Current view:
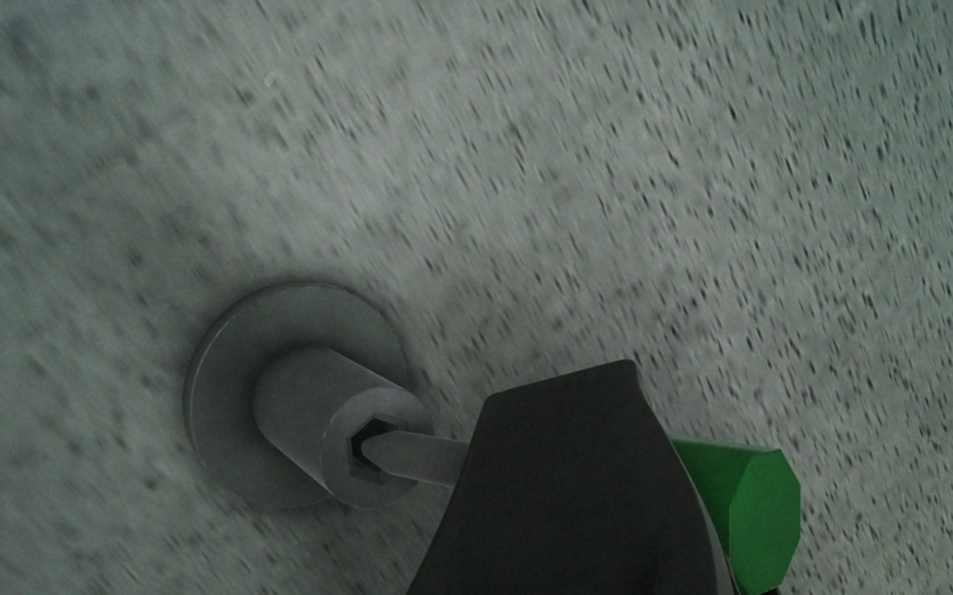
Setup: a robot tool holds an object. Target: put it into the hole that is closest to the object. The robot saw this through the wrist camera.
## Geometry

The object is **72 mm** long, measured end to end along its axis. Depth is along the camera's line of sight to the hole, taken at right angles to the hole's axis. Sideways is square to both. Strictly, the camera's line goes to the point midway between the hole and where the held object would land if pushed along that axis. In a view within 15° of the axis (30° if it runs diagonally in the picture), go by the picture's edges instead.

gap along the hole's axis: 6.1 mm
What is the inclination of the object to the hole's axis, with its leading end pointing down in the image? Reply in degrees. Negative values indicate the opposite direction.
15
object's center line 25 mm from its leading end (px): (475, 467)
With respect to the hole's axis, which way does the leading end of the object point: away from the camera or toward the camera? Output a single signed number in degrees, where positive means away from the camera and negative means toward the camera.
-6
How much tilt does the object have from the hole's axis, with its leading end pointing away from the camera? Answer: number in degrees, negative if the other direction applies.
-6
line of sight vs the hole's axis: 32°
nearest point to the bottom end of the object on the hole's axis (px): (395, 459)
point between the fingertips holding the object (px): (632, 426)
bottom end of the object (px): (367, 447)
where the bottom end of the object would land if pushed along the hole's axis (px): (352, 436)
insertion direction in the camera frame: [-0.52, -0.17, 0.84]
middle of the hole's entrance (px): (379, 448)
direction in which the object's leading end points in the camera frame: [-0.71, -0.01, 0.71]
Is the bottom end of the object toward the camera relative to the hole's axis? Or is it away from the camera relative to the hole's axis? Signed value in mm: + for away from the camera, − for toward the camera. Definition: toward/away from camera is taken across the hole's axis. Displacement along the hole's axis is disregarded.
-5.9
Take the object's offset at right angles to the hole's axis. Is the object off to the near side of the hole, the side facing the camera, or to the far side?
near
